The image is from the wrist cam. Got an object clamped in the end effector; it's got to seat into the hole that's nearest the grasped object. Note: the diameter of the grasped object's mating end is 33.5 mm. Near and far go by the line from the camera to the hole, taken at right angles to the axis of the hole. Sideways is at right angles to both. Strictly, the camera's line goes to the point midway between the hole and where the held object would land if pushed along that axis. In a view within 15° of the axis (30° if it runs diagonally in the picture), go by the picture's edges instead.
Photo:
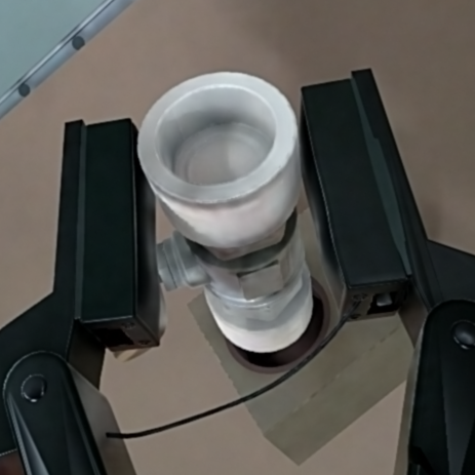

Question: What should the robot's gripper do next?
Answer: Tilt the object's back end 9° to the left and 17° away from the viewer, pivoting on its leading end. Then guide it straight in.
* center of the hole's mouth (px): (275, 318)
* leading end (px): (262, 303)
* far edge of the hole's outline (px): (249, 287)
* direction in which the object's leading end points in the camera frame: [0.20, 0.55, 0.81]
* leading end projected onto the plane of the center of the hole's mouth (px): (276, 319)
